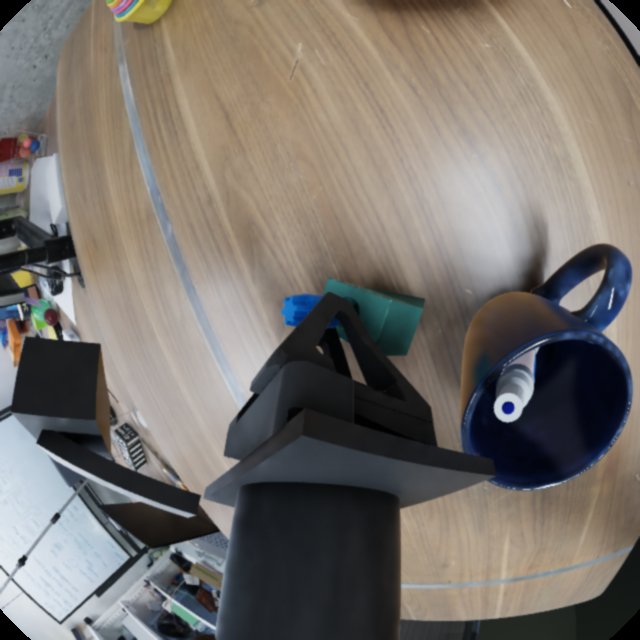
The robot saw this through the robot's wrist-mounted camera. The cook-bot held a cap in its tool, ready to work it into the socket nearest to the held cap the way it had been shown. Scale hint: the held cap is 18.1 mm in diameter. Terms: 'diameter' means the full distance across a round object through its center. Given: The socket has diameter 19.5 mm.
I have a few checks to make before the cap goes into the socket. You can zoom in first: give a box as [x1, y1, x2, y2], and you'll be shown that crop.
[270, 260, 380, 370]
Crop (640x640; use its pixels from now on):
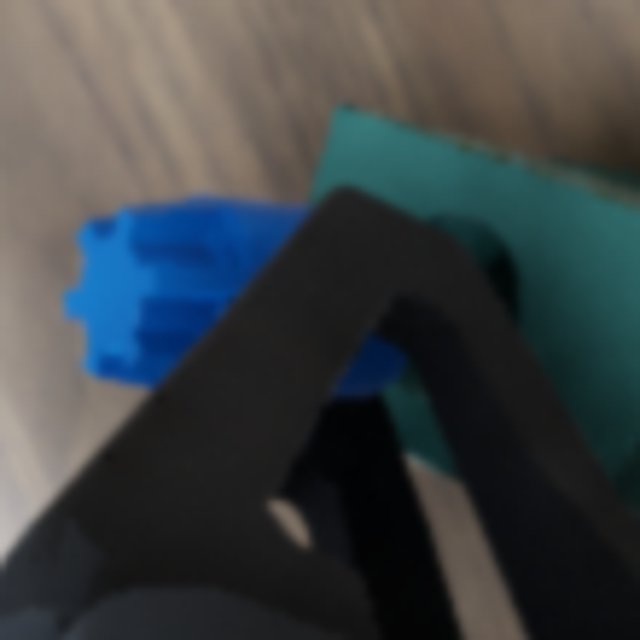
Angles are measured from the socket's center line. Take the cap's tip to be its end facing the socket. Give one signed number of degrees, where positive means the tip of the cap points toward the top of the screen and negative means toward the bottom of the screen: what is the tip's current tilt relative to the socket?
4.9
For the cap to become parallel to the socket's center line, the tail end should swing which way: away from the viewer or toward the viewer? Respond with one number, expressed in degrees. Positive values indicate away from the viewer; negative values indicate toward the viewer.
-5.3
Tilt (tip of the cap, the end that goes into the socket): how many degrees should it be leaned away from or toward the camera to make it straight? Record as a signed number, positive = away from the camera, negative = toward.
5.3°
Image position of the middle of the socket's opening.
(444, 307)
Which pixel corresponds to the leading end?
(362, 303)
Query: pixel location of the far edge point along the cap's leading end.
(305, 293)
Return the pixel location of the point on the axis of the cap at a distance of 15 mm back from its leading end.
(235, 298)
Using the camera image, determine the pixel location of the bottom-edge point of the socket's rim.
(429, 402)
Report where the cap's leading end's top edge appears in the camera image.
(371, 210)
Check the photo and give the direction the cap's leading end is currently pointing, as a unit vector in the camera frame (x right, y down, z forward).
[0.79, 0.02, 0.61]
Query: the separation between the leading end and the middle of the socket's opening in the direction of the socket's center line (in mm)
12
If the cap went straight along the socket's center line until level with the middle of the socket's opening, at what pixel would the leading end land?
(446, 317)
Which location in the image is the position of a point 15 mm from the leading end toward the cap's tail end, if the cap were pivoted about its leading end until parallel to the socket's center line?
(247, 285)
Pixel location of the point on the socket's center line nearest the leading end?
(360, 294)
